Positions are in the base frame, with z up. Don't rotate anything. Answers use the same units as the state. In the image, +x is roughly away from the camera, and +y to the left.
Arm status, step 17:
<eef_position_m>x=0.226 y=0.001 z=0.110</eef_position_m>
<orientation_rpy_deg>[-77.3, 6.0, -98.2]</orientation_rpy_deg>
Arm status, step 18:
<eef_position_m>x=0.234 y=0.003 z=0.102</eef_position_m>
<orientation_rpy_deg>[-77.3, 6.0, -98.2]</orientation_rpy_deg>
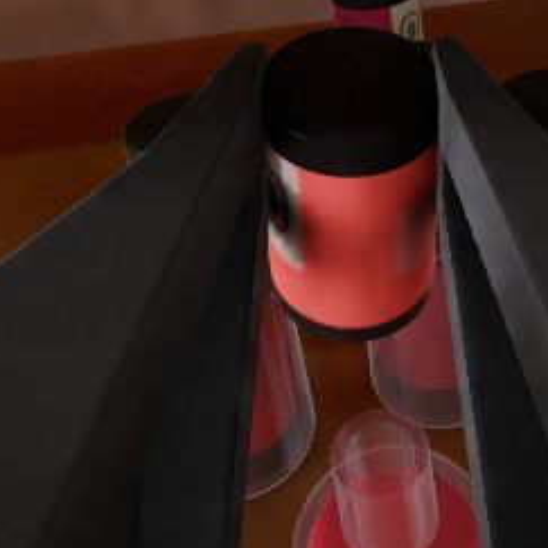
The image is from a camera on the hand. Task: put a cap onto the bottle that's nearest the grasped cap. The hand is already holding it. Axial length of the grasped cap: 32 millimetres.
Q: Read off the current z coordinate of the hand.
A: 0.102 m
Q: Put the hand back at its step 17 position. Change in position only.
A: x=-0.008 y=-0.002 z=0.008
